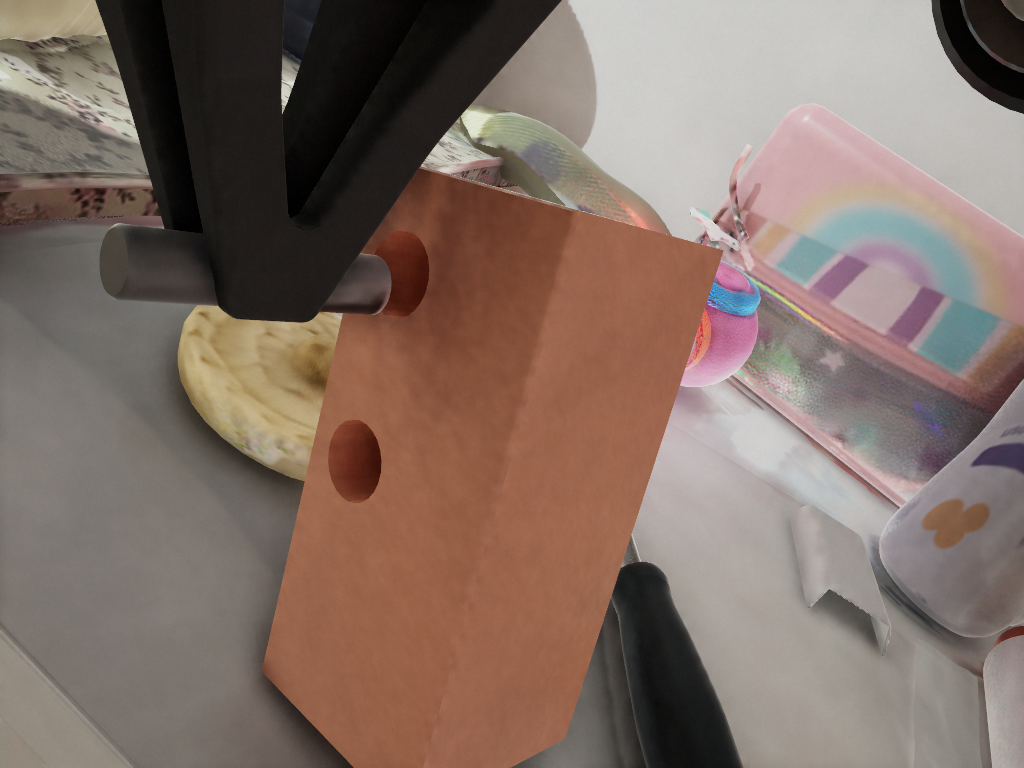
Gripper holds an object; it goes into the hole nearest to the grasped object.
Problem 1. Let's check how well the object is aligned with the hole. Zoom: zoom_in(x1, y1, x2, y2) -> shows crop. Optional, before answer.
zoom_in(310, 180, 530, 400)
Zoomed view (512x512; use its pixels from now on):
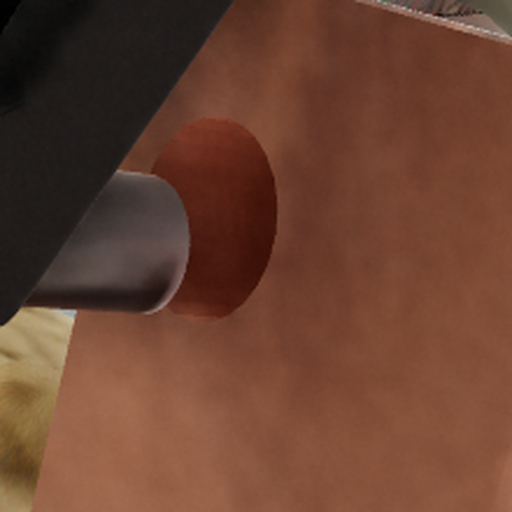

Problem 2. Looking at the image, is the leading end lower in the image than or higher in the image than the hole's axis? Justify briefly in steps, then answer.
Leading end at (161, 246), hole at (206, 219)
Gap along the axis ≈ 3.5 mm
Pushed straight in, it lands at (197, 250)
Its miss has a component of 31.7 px toward the bottom of the picture
Scale that way ≈ 13.42 px/mm
Offset = 31.7 / 13.42 = 2.4 mm
So: lower

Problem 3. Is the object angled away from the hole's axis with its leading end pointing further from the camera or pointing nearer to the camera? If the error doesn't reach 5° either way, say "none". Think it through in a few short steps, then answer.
Leading end at (161, 246)
10 mm back along its center line: (48, 235)
If it were straight, that would be at (50, 232)
The difference has a component of 2.1 px further from the camera
At about 8.81 px/mm, that's 2.1 / 8.81 = 0.2 mm
Its rear end leans asin(0.2 / 10) = 1° that way, so its leading end points nearer to the camera
So: none

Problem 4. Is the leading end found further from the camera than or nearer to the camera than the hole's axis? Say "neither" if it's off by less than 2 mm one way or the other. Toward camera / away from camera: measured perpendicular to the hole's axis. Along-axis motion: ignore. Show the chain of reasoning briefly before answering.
Leading end at (161, 246), hole at (206, 219)
Gap along the axis ≈ 3.5 mm
Pushed straight in, it lands at (197, 250)
Its miss has a component of 5.5 px further from the camera
Scale that way ≈ 8.88 px/mm
Offset = 5.5 / 8.88 = 0.6 mm
So: neither

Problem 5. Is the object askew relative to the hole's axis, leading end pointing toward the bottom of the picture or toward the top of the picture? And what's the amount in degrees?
up, 1°
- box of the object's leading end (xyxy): [118, 176, 205, 315]
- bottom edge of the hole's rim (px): (194, 322)
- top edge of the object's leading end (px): (167, 176)
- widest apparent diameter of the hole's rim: 207 px
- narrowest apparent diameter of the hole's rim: 136 px
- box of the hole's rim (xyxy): [139, 116, 277, 322]
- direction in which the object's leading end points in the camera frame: [0.67, -0.02, 0.74]
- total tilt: 2°
